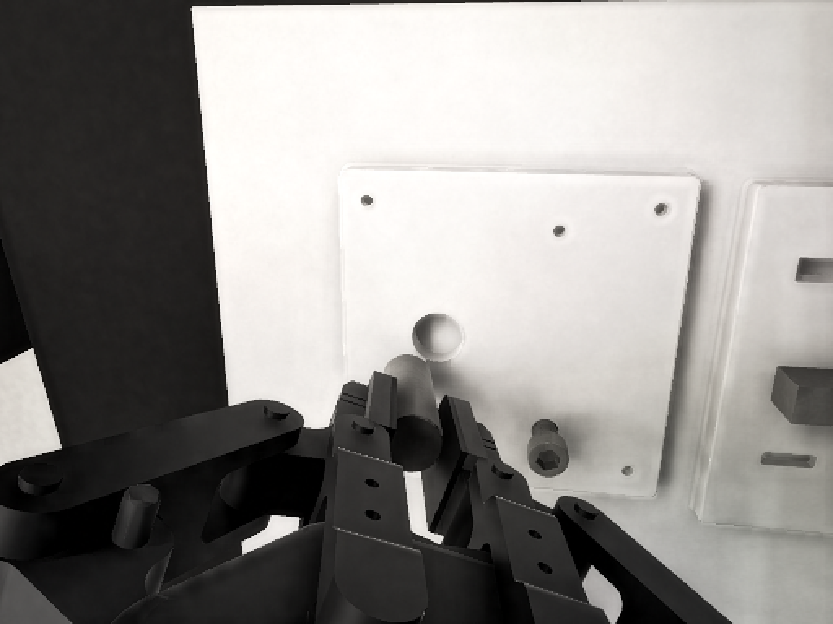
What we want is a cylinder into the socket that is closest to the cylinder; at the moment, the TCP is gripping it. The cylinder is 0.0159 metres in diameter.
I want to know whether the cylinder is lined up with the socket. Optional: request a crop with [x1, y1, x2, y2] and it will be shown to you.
[270, 280, 510, 520]
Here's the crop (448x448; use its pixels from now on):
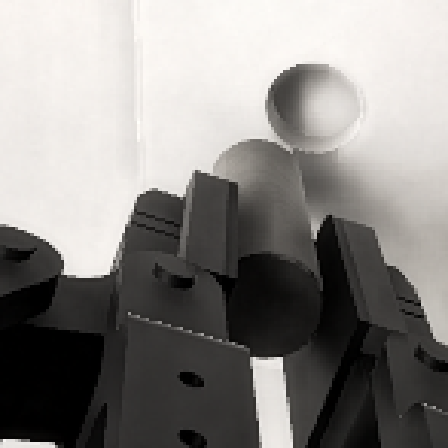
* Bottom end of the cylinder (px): (256, 181)
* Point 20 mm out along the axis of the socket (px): (300, 150)
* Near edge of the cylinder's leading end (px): (269, 140)
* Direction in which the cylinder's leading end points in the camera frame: [-0.04, -0.25, 0.97]

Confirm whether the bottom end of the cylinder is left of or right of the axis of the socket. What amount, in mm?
Left, 5.3 mm

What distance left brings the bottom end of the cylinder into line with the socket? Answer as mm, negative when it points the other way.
-5.3

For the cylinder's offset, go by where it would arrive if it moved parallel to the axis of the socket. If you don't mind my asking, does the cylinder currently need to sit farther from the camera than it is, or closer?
closer

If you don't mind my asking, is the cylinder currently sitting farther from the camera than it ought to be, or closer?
farther

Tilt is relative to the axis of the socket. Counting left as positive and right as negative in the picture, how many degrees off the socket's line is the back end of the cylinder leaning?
-9°

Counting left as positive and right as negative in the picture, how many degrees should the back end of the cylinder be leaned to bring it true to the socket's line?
9°
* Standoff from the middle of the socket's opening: 9.6 mm

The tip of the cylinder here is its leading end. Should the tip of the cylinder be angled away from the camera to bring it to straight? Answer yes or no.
no

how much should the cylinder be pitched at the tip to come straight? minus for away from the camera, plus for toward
+7°
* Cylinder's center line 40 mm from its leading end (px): (263, 278)
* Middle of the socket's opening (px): (313, 108)
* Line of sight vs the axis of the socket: 21°
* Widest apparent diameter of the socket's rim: 96 px
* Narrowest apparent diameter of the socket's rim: 88 px
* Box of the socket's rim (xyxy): [266, 62, 361, 152]
